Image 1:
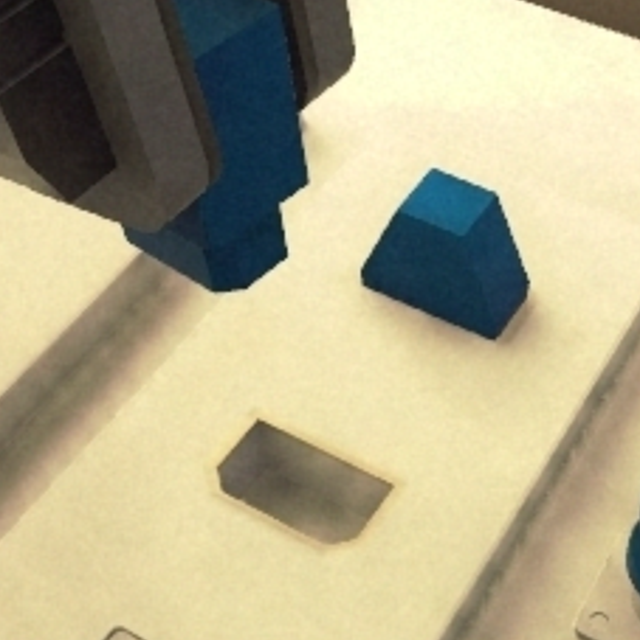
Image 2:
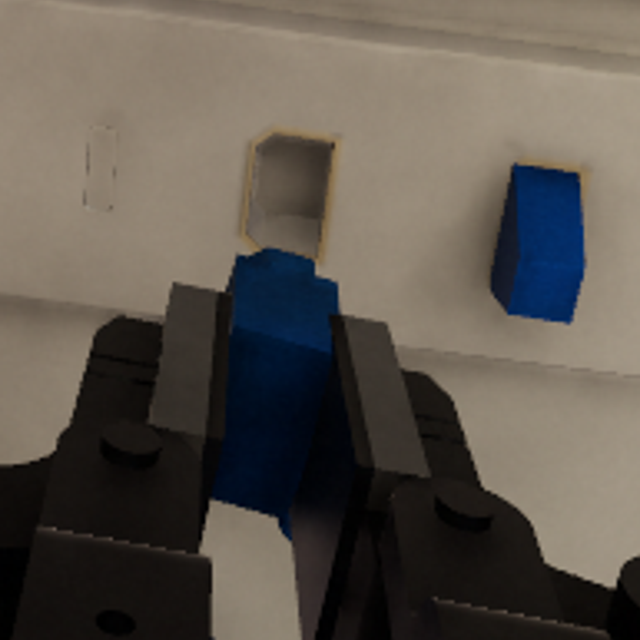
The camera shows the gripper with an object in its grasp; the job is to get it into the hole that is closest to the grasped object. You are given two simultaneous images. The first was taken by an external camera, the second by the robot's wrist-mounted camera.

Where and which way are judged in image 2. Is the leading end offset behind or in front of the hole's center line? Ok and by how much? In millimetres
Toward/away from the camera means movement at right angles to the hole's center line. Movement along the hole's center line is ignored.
In front, 7.0 mm
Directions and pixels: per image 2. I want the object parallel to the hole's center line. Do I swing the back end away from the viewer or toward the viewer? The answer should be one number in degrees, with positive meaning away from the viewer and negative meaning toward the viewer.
7
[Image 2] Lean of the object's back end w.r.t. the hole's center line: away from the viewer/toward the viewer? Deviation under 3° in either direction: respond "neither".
Toward
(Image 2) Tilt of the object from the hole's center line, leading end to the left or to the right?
Left
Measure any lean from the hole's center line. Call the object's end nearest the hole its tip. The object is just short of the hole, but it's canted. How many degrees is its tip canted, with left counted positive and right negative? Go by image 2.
+2°
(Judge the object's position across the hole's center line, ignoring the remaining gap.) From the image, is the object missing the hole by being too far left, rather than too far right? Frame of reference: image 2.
Yes
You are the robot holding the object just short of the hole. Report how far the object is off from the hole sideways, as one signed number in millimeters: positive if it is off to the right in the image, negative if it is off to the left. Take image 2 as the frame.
-2.0 mm
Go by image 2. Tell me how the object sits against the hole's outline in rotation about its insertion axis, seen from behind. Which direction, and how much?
Clockwise, 11 degrees
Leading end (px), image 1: (199, 245)
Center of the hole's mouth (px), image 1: (299, 483)
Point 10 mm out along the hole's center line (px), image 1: (294, 437)
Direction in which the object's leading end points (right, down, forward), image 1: [0.10, 0.67, 0.73]
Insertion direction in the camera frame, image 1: [0.02, 0.61, 0.79]
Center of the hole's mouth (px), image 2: (287, 196)
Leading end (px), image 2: (262, 309)
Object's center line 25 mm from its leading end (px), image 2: (261, 419)
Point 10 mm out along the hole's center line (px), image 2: (285, 231)
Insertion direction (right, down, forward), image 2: [0.10, -0.44, 0.89]
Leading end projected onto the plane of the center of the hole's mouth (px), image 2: (277, 154)
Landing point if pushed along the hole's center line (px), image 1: (242, 473)
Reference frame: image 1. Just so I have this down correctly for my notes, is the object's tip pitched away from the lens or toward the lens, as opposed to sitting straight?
Toward
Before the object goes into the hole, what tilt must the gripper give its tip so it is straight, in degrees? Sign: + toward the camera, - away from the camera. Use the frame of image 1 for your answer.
-6°
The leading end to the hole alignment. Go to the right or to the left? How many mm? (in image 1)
Right, 6.7 mm
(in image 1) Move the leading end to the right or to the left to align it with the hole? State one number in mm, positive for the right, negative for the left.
6.7
